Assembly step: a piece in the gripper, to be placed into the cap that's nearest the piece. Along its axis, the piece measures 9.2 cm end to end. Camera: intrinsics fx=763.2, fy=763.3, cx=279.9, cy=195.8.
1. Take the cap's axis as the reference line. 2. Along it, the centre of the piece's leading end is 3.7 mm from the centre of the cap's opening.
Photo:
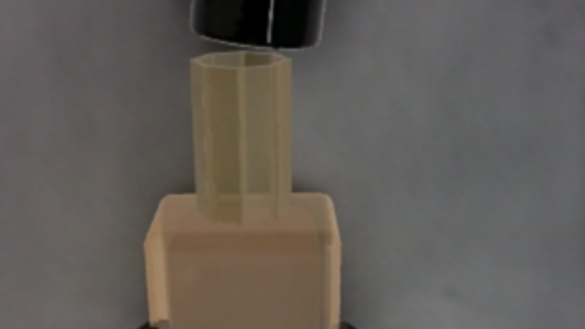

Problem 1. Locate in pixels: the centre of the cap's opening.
(255, 38)

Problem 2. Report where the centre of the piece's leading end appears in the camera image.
(240, 59)

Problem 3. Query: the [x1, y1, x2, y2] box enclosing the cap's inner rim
[199, 28, 309, 49]

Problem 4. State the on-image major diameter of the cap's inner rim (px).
110 px

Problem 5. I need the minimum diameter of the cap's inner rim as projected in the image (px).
17 px

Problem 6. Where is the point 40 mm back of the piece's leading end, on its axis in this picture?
(245, 277)

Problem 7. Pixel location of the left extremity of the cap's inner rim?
(199, 31)

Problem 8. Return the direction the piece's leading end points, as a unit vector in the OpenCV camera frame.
[-0.01, -0.94, -0.35]

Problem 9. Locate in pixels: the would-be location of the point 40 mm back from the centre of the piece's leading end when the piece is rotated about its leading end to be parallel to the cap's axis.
(219, 276)

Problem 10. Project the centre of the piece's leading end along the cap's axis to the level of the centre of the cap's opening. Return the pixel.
(242, 37)

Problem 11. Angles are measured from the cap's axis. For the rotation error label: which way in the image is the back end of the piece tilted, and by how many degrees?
Right, 7°

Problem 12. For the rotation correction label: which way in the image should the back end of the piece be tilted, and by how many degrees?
Left, 7°

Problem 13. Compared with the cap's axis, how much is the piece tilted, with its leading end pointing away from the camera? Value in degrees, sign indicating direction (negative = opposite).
0
